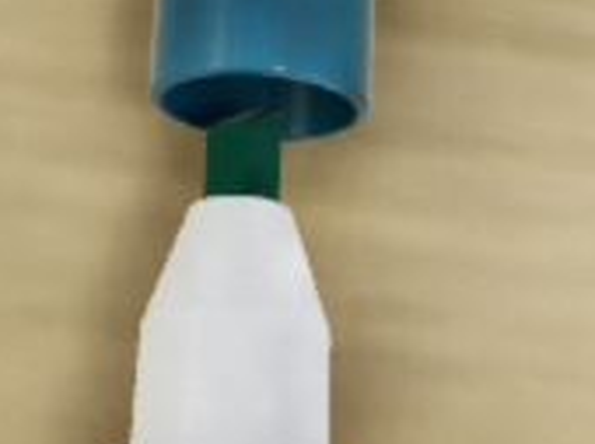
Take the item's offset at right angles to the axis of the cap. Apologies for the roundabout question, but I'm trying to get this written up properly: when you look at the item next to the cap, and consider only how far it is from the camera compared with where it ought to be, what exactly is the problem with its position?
It's too close to the camera

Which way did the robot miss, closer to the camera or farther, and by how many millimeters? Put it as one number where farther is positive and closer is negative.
-2 mm

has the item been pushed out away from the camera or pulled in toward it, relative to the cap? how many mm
pulled in toward the camera, 2 mm
